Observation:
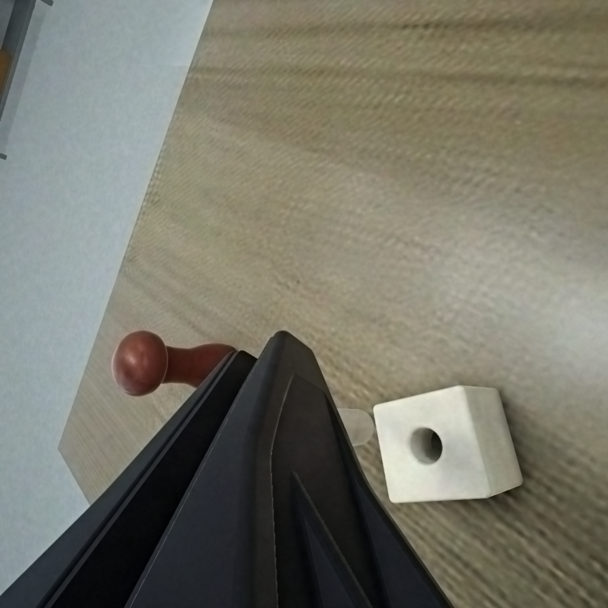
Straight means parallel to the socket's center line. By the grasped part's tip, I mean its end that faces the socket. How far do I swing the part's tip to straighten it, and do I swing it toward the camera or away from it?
17°, toward the camera
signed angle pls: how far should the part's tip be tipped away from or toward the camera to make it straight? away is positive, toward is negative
-17°
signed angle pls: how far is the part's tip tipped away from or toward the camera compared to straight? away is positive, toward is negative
+17°
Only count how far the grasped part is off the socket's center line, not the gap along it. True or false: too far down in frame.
False
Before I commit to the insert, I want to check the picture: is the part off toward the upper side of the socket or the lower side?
It's off toward the upper side in the picture.
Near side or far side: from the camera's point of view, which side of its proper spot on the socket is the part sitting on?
Far side
